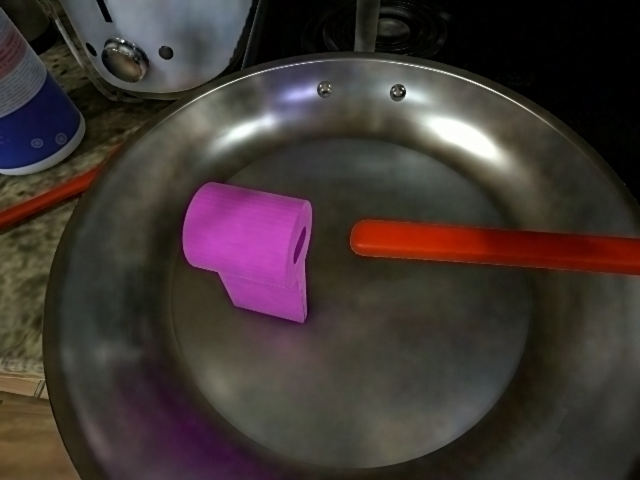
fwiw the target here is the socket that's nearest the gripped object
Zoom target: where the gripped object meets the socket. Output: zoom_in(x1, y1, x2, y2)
zoom_in(250, 120, 480, 350)
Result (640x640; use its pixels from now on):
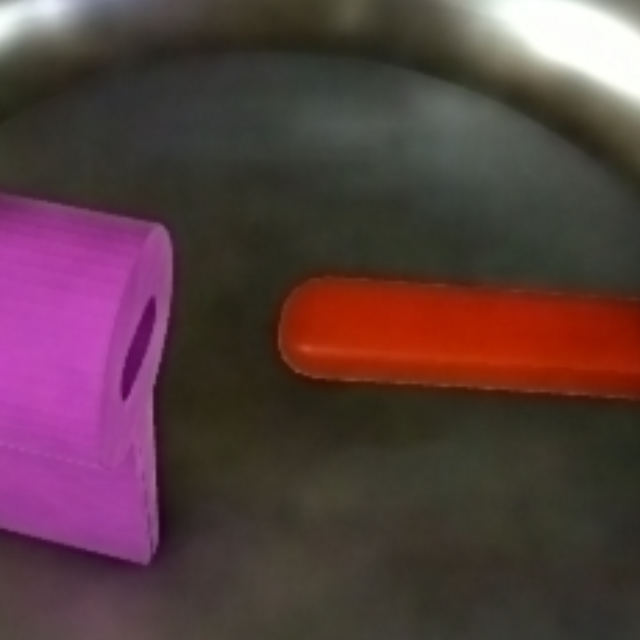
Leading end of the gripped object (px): (282, 323)
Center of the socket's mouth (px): (138, 347)
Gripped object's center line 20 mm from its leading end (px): (416, 333)
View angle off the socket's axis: 78°
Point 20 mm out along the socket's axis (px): (264, 374)
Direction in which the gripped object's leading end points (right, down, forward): [-0.96, -0.07, 0.27]
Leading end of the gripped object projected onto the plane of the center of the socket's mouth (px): (149, 296)

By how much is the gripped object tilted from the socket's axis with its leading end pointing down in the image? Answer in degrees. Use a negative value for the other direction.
7

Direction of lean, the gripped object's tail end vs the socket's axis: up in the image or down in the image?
Up

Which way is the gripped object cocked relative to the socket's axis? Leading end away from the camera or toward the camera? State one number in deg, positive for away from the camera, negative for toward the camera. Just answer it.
6

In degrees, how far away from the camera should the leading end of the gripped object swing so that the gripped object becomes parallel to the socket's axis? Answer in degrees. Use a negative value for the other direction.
-6

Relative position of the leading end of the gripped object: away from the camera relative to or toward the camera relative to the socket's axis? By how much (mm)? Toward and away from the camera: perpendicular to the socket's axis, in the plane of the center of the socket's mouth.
0 mm
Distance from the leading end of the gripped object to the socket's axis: 8 mm
